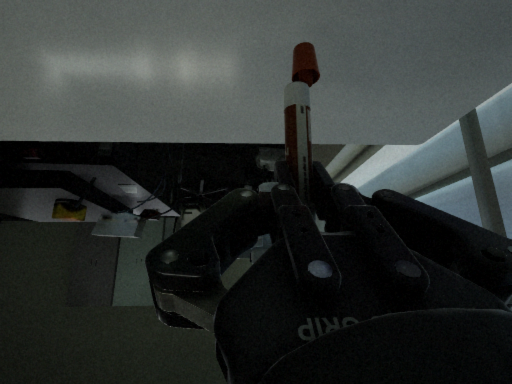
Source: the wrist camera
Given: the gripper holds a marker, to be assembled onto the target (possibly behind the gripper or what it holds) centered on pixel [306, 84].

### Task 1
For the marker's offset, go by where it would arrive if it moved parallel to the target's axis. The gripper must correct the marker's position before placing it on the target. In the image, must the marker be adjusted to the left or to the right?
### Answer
To the right
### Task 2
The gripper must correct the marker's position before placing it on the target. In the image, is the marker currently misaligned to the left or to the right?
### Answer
To the left
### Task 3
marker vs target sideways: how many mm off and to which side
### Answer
6.8 mm, left
